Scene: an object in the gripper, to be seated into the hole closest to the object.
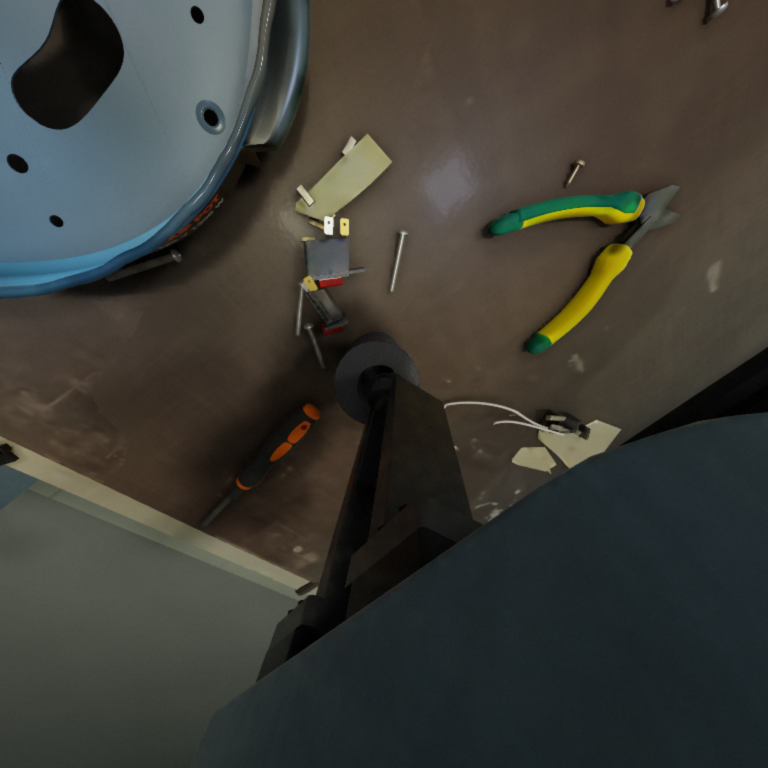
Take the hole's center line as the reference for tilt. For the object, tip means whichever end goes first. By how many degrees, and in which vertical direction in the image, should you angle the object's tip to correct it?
16° down

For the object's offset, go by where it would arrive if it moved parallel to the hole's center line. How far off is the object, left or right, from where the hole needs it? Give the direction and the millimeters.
7 mm right

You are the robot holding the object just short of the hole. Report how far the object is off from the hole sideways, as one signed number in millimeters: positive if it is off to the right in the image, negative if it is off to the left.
+7 mm

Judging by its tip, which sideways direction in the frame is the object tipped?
Right

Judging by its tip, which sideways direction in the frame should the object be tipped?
Left

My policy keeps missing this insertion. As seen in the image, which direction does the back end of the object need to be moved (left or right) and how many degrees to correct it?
Right, 5 degrees

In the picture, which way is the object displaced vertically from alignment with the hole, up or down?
Down
